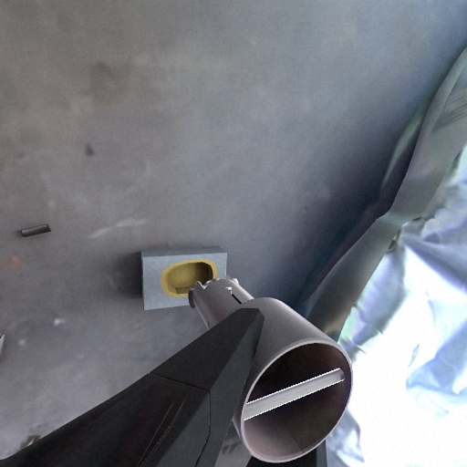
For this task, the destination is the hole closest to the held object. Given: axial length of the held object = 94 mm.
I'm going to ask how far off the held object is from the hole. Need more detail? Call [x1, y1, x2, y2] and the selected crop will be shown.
[90, 190, 350, 450]
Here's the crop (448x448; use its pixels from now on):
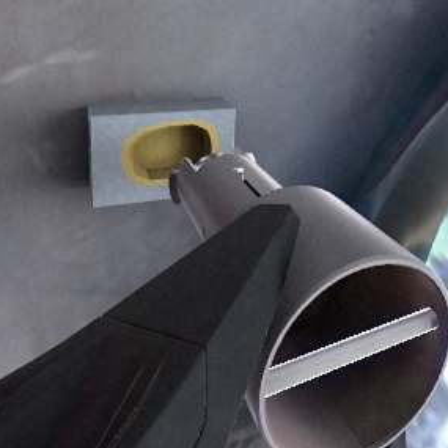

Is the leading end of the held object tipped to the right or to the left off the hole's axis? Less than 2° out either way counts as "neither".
neither
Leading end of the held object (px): (212,175)
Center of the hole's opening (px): (172,152)
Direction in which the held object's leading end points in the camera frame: [-0.36, -0.17, 0.92]
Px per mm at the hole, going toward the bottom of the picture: 2.2
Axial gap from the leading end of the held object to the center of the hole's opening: 28.6 mm
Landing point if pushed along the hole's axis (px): (194,150)
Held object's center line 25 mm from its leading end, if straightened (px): (233,205)
